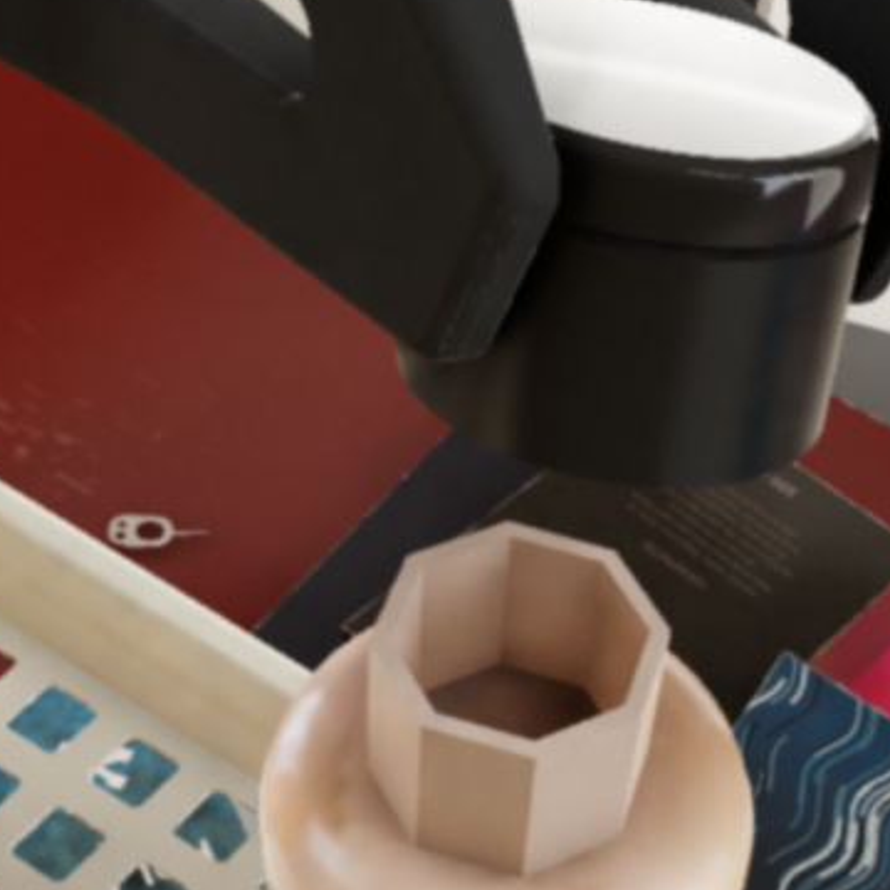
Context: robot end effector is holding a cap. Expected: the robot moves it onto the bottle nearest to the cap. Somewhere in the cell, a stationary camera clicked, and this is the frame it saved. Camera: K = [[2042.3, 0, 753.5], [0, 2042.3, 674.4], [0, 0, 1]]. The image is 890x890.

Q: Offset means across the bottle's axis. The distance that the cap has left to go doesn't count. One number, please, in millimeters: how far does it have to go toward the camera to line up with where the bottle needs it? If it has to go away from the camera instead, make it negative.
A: -2 mm
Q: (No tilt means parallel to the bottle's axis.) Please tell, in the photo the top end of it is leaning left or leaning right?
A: right
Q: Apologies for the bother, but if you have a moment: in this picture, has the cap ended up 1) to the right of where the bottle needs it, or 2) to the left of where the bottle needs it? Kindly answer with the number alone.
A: 1
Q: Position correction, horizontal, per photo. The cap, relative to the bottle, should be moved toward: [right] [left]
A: Left
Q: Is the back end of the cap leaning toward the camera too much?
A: No
